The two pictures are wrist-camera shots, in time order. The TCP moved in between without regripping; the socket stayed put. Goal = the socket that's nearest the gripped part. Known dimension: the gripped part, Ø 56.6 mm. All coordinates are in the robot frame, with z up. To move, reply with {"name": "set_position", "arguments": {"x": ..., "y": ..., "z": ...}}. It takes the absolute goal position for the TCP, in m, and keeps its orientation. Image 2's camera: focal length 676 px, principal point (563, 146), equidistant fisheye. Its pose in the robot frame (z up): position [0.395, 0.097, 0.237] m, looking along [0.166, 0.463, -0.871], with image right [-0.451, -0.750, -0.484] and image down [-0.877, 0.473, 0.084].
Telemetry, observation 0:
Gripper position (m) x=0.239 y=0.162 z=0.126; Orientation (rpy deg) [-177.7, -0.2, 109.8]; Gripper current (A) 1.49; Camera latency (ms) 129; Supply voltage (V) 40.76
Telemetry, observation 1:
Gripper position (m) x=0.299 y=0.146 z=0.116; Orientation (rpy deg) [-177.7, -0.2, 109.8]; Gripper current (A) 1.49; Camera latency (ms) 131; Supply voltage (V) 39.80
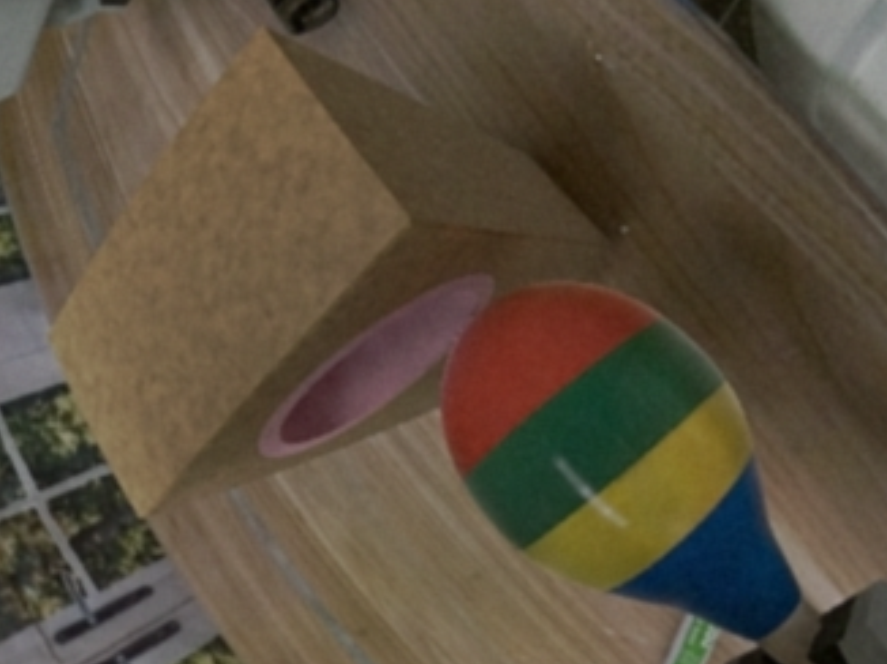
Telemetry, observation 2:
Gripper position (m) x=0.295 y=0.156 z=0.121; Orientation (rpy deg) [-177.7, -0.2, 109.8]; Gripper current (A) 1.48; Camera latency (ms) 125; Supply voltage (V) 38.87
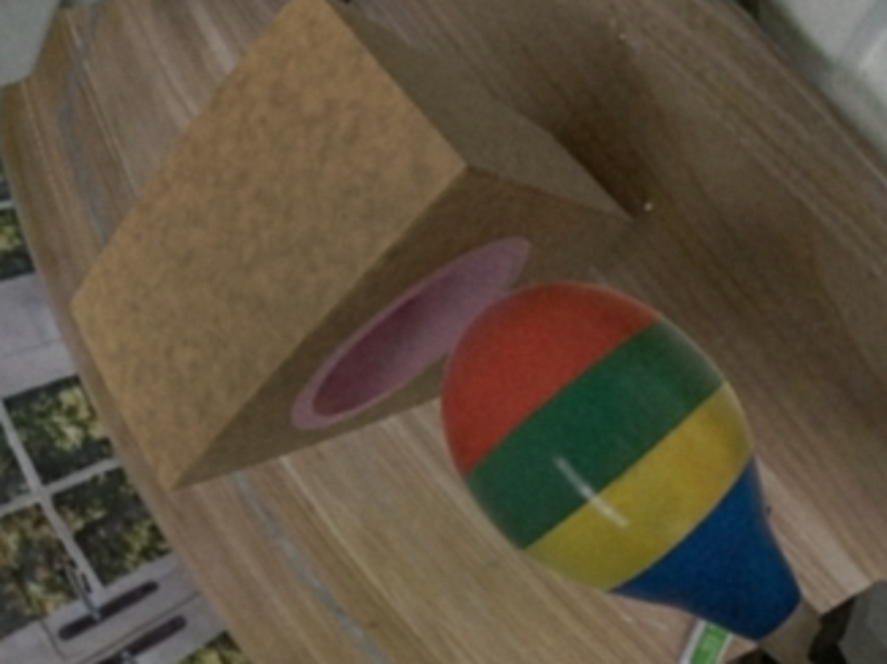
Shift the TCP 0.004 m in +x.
{"name": "set_position", "arguments": {"x": 0.299, "y": 0.156, "z": 0.121}}
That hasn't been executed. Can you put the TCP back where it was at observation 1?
{"name": "set_position", "arguments": {"x": 0.299, "y": 0.146, "z": 0.116}}
